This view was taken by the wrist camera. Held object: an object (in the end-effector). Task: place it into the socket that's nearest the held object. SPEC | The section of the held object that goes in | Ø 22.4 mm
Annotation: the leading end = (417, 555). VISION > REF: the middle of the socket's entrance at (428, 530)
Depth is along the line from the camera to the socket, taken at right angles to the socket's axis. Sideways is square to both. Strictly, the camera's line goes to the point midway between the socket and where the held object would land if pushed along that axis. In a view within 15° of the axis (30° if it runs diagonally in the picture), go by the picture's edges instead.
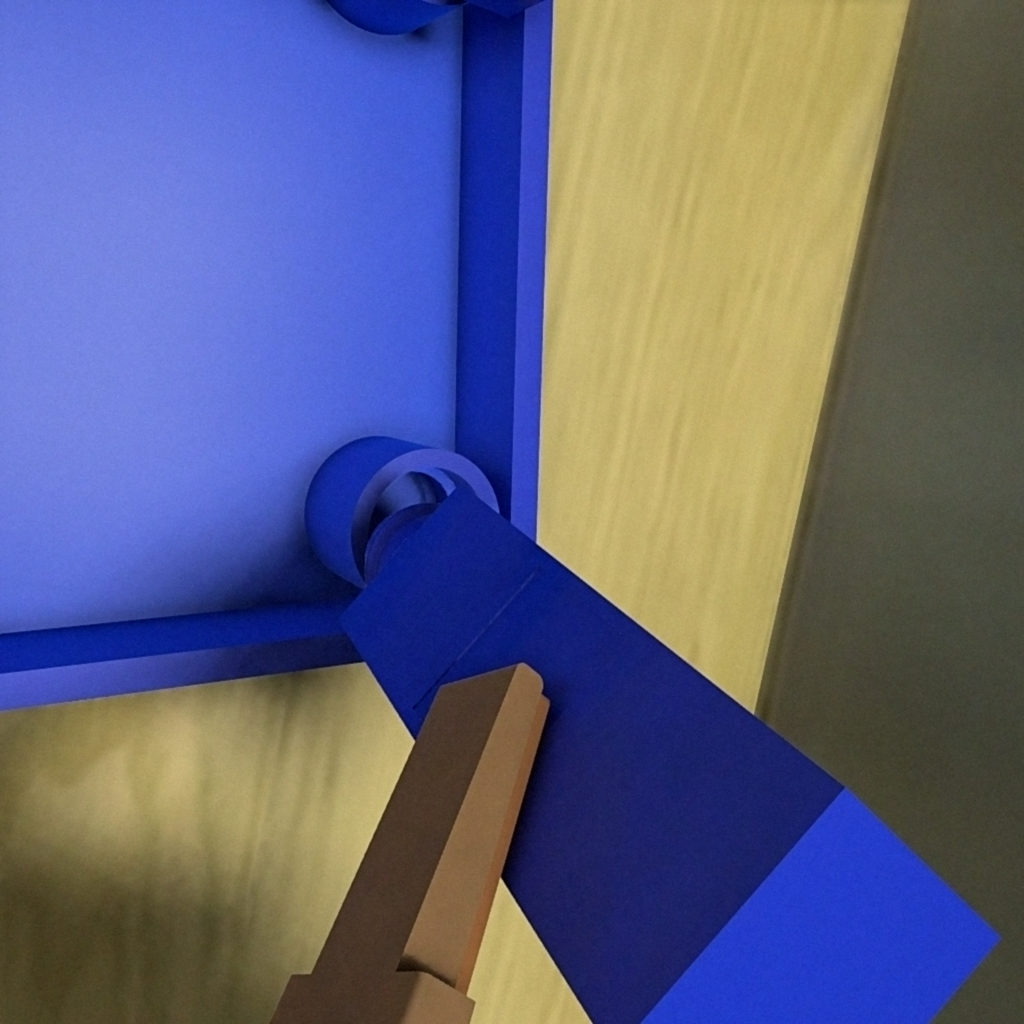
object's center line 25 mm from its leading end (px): (461, 602)
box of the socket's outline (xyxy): [368, 466, 484, 593]
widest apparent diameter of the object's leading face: 109 px
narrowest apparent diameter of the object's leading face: 97 px
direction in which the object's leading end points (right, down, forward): [-0.37, -0.28, 0.89]
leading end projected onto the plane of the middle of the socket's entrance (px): (408, 551)
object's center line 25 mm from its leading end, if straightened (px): (480, 582)

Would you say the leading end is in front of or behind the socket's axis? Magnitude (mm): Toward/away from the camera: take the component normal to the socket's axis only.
2.2 mm in front

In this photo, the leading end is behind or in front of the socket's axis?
in front

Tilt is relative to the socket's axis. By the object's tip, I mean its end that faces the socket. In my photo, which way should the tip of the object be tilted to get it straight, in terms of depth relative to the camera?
Toward the camera

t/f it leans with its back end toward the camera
true

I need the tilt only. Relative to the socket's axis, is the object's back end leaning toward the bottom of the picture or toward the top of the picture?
down

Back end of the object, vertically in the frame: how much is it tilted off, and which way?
10°, down
